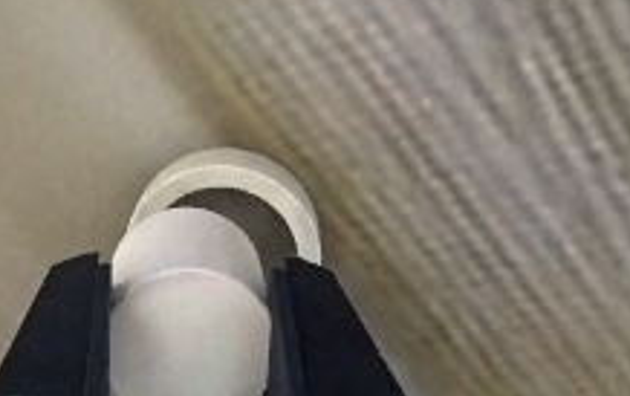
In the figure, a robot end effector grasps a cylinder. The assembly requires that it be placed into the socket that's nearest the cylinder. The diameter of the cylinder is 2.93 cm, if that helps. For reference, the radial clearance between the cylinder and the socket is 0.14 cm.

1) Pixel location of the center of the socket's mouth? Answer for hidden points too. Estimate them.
(220, 262)
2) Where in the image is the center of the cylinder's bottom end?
(185, 279)
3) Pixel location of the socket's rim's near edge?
(237, 188)
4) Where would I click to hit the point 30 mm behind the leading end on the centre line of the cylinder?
(188, 349)
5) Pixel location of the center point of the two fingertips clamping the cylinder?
(188, 300)
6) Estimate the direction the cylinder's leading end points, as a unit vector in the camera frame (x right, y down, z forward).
[0.01, -0.41, 0.91]
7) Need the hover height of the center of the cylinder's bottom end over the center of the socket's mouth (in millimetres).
16 mm
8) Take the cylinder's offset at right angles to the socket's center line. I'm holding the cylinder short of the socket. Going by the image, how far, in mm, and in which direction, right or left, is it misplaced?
6 mm, left
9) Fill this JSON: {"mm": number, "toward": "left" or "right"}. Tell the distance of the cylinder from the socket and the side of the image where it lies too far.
{"mm": 6, "toward": "left"}
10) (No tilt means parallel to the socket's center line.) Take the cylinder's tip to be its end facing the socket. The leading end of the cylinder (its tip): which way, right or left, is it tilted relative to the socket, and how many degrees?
Left, 7°
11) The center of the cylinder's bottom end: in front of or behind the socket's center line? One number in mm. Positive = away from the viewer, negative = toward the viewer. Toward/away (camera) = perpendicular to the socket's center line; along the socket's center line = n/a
-2
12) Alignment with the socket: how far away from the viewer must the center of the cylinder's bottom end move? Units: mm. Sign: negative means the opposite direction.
2
